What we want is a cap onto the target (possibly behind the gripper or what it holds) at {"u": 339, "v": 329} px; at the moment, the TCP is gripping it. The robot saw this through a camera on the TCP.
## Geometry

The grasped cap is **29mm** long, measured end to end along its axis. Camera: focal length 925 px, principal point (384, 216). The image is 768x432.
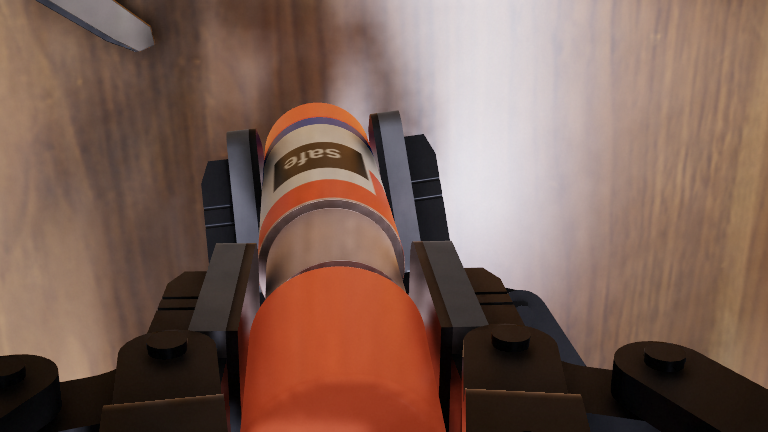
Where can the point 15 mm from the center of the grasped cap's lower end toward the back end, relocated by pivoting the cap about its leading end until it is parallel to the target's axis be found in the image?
(344, 396)
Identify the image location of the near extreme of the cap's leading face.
(328, 266)
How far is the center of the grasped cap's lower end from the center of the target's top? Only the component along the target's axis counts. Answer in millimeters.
6 mm
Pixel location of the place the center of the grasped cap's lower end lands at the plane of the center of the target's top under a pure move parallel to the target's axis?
(335, 325)
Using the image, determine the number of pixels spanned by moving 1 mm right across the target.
6.3
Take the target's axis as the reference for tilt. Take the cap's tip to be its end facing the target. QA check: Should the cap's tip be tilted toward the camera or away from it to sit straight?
The tip should be tilted 4° away from the camera.
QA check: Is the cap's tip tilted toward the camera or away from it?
The tip is tilted 4° toward the camera.
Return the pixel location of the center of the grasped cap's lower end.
(338, 344)
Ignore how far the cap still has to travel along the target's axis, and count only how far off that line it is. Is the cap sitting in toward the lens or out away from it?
in
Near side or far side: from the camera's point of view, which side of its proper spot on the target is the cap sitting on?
Near side
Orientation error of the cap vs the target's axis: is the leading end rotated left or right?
Right
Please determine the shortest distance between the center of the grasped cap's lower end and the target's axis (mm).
1
